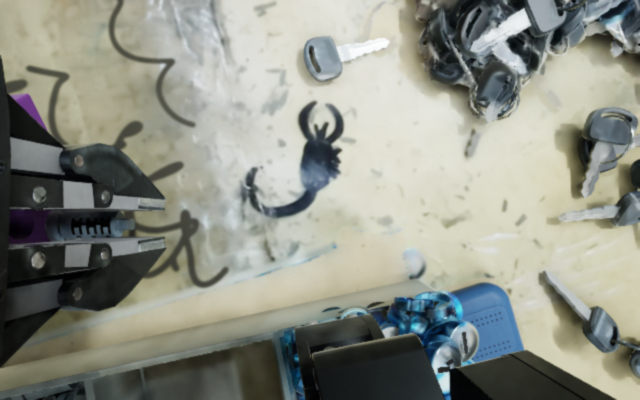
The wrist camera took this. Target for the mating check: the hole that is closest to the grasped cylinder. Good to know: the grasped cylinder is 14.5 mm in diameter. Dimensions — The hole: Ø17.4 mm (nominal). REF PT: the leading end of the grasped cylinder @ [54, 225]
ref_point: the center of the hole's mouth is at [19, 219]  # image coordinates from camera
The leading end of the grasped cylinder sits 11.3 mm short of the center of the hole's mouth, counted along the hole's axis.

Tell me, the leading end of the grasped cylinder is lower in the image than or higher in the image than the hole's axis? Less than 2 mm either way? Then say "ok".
lower

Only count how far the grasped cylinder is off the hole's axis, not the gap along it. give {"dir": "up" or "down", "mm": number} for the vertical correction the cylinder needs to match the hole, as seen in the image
{"dir": "up", "mm": 4.4}

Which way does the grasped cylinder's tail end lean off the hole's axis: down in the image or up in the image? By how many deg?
down, 6.9°

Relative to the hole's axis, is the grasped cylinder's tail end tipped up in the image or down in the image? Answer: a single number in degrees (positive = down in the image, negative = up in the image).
6.9

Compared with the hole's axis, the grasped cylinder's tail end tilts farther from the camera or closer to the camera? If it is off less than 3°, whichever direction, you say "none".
farther

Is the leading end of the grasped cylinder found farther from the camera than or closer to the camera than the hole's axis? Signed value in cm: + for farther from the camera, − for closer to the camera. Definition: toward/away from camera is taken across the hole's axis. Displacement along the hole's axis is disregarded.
0.36

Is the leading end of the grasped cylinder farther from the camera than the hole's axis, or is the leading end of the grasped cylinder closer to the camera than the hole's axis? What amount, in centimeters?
farther, 0.36 cm

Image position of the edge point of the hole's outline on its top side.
[16, 198]

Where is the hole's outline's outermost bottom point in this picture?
[22, 239]

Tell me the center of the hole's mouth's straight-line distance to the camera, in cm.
19.6 cm

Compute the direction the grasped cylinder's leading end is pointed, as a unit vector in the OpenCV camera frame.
[-0.99, 0.00, -0.17]

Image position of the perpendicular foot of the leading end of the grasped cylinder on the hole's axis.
[47, 215]

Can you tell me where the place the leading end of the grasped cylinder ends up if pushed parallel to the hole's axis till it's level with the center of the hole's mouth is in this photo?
[27, 228]
